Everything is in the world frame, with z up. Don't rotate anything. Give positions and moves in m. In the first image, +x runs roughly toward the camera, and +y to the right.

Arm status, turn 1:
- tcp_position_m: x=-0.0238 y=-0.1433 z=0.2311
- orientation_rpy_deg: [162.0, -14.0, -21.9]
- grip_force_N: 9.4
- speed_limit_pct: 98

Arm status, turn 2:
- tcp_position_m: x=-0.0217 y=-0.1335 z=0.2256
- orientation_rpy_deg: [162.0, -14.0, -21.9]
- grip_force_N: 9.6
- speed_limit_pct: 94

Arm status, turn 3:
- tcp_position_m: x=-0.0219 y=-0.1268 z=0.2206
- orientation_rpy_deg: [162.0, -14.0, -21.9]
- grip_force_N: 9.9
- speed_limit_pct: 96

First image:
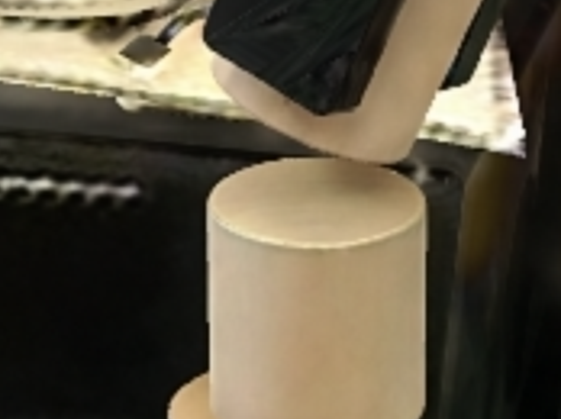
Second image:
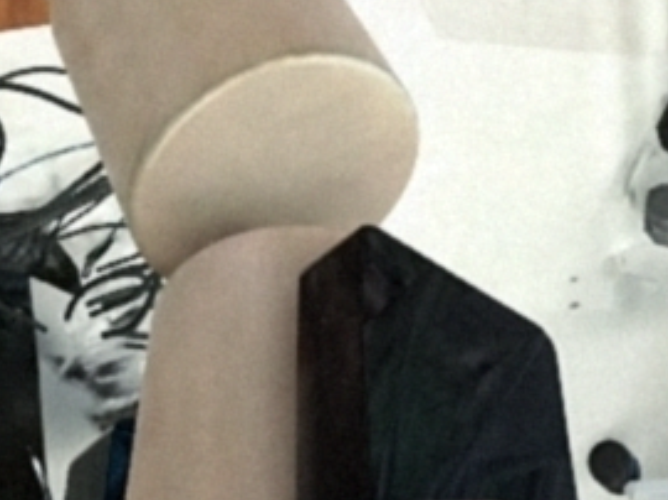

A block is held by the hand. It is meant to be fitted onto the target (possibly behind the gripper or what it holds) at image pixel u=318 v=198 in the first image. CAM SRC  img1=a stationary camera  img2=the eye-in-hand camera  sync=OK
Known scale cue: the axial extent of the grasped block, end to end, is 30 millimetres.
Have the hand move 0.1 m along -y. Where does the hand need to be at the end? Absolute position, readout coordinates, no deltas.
x=-0.0219 y=-0.2268 z=0.2206
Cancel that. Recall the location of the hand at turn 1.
x=-0.0238 y=-0.1433 z=0.2311
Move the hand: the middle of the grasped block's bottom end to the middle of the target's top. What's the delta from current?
x=0.0108 y=0.0027 z=-0.0080
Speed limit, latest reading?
96%
